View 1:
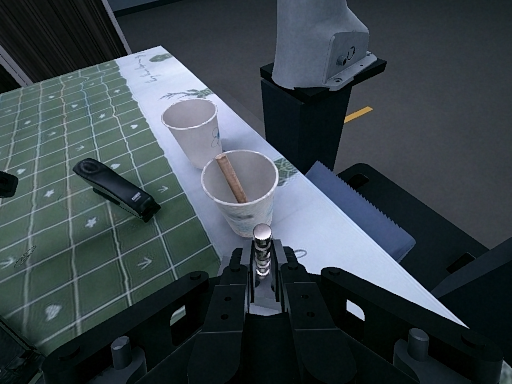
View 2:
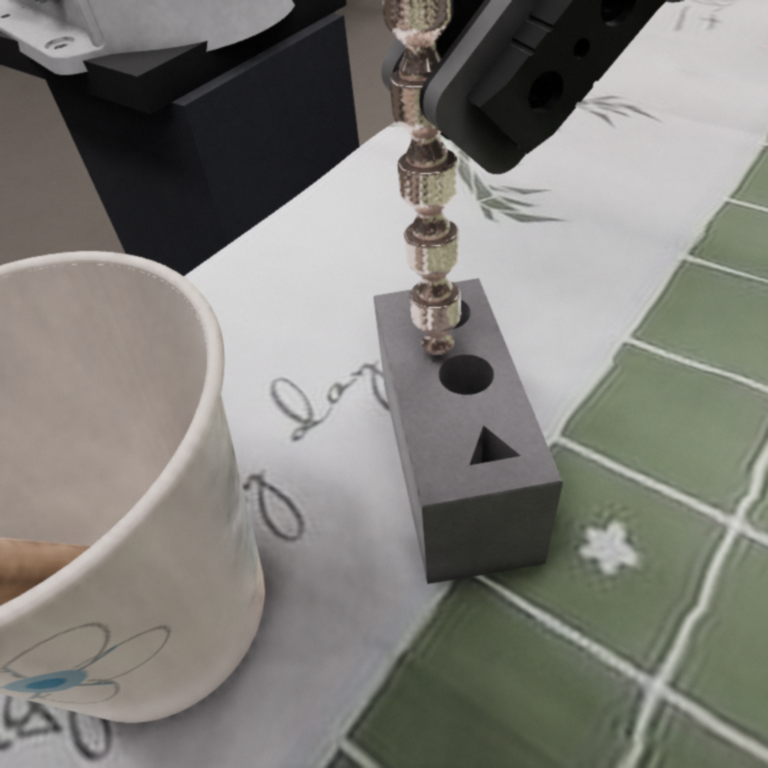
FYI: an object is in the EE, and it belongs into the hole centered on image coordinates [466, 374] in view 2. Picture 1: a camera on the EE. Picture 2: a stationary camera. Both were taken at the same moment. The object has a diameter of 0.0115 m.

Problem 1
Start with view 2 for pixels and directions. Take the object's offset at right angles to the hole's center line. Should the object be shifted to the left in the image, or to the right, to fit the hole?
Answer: It should be shifted to the right.
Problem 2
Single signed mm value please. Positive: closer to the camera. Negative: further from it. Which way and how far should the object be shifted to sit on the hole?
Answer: 6.9
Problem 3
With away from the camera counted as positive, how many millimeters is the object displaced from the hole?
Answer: 6.9 mm
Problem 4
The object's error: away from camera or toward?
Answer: Away from the camera.
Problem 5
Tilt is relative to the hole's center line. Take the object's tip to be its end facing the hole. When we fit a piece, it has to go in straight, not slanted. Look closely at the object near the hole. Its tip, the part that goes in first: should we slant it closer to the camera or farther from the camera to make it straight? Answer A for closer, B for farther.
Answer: B
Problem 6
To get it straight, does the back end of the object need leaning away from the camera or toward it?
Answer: Toward the camera
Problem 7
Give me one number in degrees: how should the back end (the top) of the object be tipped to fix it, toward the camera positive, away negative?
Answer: +4°
